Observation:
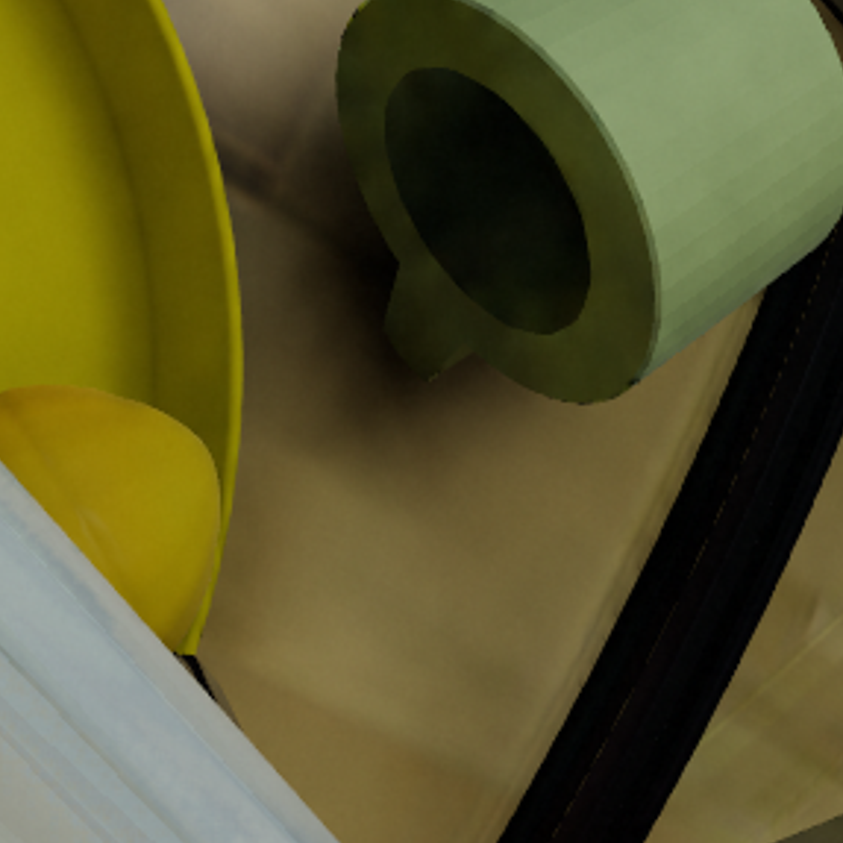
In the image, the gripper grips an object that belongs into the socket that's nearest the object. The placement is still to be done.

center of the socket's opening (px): (481, 204)
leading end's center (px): (204, 450)
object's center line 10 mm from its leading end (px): (131, 495)
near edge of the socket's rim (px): (552, 155)
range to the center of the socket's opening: 16.3 cm
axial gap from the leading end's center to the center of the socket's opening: 51 mm
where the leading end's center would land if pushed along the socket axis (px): (525, 245)

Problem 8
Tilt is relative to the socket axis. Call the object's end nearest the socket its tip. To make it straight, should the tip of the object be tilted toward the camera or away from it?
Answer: The tip should be tilted 4° away from the camera.

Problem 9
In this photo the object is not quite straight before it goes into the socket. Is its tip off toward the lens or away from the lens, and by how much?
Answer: Toward the lens, 4°

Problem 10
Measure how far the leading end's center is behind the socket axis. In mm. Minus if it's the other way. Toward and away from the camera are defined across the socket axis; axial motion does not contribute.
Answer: -4

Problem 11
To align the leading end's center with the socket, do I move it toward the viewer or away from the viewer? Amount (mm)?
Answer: away, 4 mm
